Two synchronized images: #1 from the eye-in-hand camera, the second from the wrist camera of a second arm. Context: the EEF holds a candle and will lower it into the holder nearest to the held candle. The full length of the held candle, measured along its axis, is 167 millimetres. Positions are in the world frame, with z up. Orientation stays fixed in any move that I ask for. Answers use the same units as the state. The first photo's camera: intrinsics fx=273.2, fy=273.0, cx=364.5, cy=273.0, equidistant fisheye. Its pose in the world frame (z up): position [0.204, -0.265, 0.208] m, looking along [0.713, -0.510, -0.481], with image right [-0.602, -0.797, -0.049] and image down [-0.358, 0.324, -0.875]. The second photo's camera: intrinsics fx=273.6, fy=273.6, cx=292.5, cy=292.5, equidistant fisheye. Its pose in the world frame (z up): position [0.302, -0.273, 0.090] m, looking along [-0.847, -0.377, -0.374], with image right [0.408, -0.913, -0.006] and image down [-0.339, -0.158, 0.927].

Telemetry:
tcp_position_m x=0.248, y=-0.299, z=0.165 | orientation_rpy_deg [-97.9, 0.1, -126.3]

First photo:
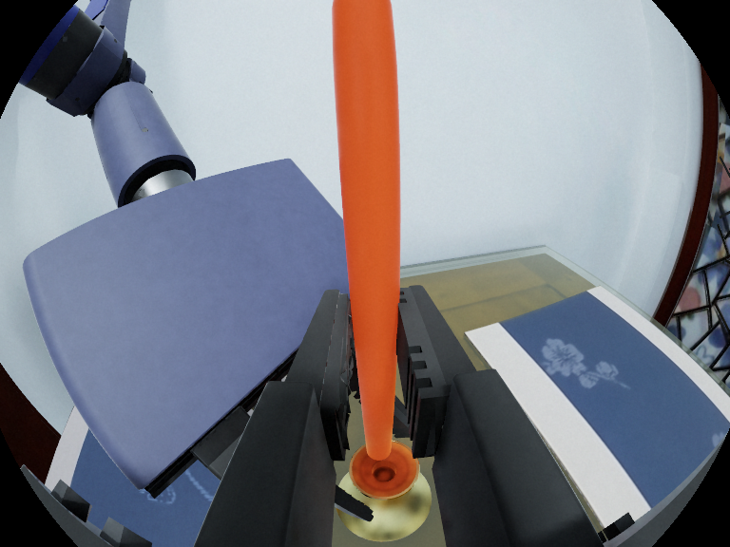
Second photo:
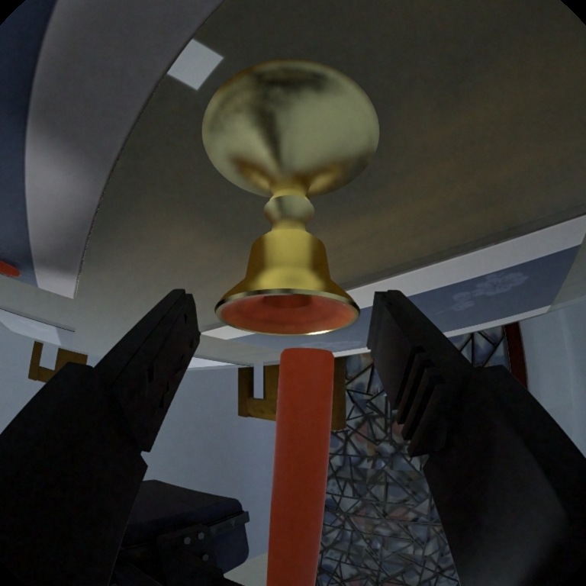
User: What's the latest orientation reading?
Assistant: [-97.9, 0.1, -126.3]
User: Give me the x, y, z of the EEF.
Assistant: x=0.248, y=-0.299, z=0.165
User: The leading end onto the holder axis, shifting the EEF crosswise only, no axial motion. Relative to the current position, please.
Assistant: x=-0.007, y=0.002, z=0.000
